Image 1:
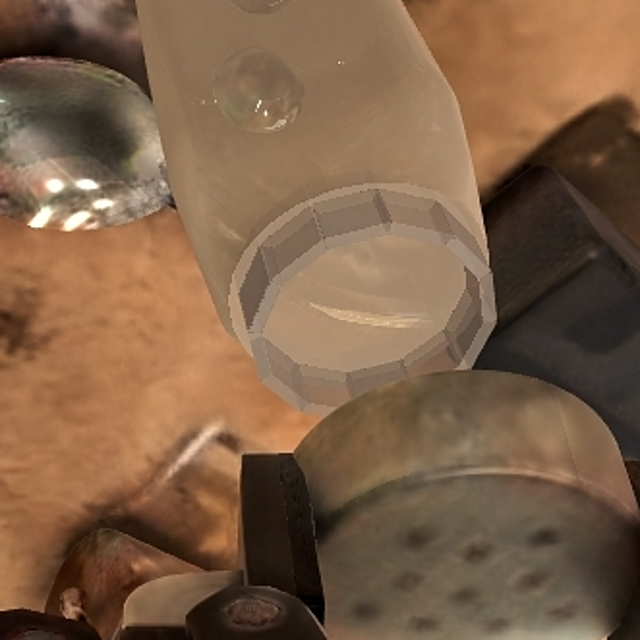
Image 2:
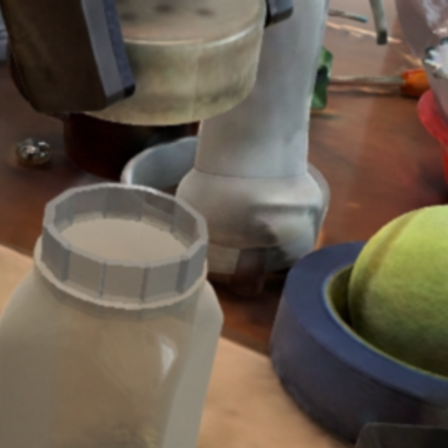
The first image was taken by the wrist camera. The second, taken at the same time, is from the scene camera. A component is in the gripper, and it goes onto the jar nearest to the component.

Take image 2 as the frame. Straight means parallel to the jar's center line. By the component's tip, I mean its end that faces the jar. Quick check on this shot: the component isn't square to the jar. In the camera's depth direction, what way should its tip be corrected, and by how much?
Toward the camera, 7°
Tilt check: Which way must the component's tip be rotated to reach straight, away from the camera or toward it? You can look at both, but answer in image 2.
The tip must be rotated 7° toward the camera.
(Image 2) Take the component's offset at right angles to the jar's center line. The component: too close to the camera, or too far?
Too far
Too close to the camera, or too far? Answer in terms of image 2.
Too far.
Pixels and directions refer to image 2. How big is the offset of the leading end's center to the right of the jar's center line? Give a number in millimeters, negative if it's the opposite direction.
0.6
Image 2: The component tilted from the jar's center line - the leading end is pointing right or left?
Right
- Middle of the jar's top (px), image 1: (373, 327)
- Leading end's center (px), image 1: (447, 486)
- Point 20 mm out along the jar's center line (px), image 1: (409, 425)
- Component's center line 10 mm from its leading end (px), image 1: (459, 550)
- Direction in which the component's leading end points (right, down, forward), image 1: [-0.01, -0.63, 0.78]
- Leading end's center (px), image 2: (147, 74)
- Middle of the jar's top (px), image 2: (125, 221)
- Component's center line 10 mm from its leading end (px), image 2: (151, 23)
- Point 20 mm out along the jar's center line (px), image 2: (137, 133)
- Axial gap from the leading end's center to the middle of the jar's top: 31.6 mm
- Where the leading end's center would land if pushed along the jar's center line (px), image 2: (128, 217)
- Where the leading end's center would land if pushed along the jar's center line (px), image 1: (386, 323)
